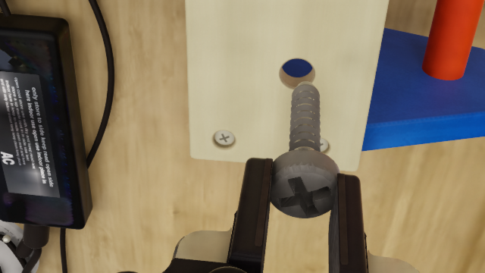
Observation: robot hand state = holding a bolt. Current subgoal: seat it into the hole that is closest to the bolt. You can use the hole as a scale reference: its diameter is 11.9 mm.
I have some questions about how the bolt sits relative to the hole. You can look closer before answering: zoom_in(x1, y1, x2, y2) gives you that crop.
zoom_in(220, 0, 400, 180)
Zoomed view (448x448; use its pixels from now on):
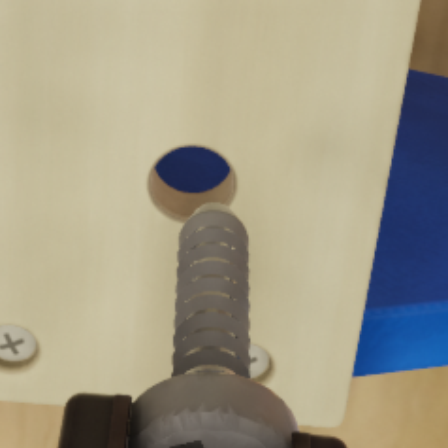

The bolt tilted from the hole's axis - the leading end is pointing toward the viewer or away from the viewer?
Toward

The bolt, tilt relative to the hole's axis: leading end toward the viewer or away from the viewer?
Toward
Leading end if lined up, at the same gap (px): (189, 261)
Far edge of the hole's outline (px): (191, 221)
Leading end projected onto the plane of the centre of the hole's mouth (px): (214, 145)

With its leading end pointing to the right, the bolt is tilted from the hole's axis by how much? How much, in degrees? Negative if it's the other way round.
0
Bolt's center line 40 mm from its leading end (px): (209, 426)

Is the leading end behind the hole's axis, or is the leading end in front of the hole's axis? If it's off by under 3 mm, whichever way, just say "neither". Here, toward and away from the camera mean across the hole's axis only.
In front
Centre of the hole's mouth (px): (192, 185)
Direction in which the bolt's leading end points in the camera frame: [0.09, -0.64, 0.77]
